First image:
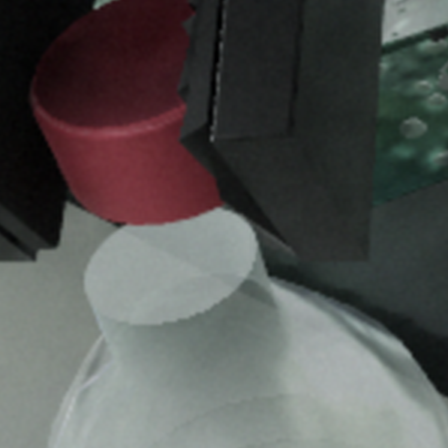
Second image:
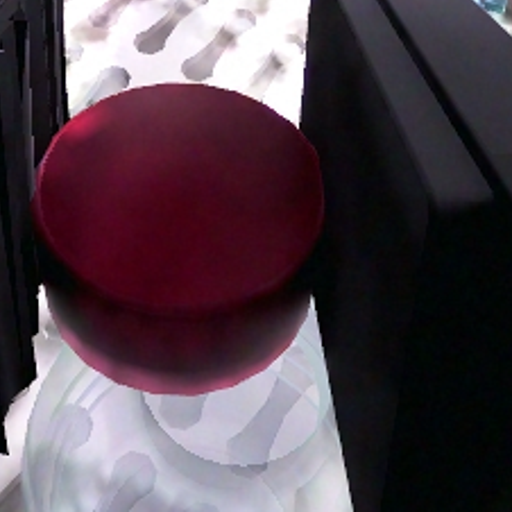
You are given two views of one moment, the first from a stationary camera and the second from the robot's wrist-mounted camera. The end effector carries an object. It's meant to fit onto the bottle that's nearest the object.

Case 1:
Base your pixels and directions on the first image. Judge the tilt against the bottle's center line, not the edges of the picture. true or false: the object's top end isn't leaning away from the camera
true
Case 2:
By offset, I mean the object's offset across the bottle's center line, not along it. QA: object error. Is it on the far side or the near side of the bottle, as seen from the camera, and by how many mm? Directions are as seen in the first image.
Near side, 4.7 mm
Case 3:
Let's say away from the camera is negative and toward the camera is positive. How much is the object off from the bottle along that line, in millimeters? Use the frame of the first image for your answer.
+4.7 mm
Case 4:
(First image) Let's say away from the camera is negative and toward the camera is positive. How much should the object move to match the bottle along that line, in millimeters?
-4.7 mm
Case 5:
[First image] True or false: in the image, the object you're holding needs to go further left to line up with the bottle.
True
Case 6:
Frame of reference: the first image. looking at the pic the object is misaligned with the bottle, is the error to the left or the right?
to the right
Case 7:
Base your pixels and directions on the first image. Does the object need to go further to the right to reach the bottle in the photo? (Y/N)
N
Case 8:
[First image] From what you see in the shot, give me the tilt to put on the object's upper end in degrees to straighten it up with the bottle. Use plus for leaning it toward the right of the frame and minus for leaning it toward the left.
2.8°
